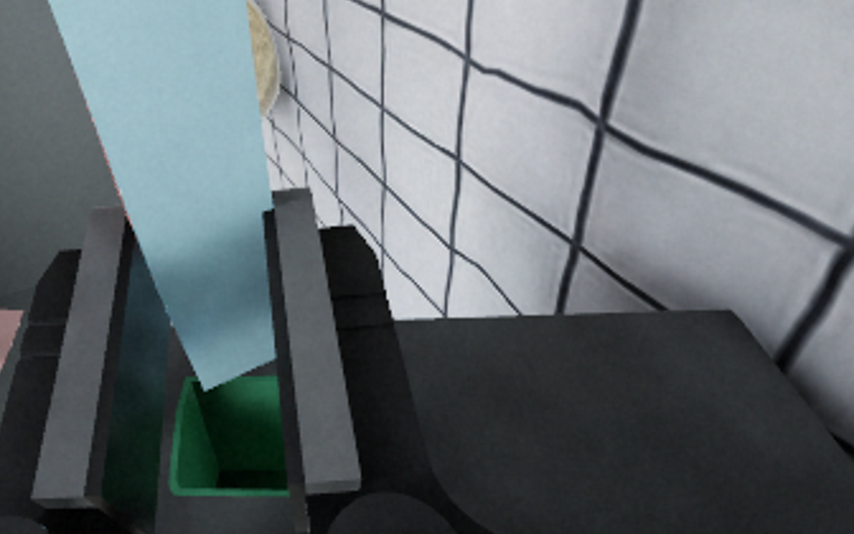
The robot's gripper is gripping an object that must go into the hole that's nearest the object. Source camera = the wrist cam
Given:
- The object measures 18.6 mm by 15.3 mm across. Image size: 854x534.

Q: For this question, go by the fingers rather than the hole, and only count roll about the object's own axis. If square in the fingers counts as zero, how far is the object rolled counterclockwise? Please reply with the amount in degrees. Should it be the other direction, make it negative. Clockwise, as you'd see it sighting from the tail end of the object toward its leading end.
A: 22
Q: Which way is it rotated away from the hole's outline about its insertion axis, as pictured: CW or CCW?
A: CCW
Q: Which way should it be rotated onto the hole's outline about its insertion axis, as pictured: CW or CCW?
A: CW
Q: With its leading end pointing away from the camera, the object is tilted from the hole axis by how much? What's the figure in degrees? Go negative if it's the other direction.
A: 9
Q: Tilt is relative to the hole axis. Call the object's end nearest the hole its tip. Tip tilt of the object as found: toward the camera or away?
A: As found, the tip is tilted 9° away from the camera.
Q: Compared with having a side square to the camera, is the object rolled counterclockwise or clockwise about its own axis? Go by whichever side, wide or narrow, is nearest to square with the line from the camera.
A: Counterclockwise
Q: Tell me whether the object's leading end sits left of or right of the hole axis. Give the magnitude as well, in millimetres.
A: 2.0 mm right
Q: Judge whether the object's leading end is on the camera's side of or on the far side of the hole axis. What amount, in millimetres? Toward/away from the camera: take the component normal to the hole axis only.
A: 6.9 mm to the far side
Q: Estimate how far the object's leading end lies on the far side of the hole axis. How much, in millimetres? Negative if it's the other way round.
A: 6.9
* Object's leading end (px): (231, 333)
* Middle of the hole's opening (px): (243, 430)
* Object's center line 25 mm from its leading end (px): (211, 249)
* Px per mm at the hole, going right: 5.3
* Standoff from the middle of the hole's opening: 20.0 mm
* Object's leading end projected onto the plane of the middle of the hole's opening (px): (245, 396)
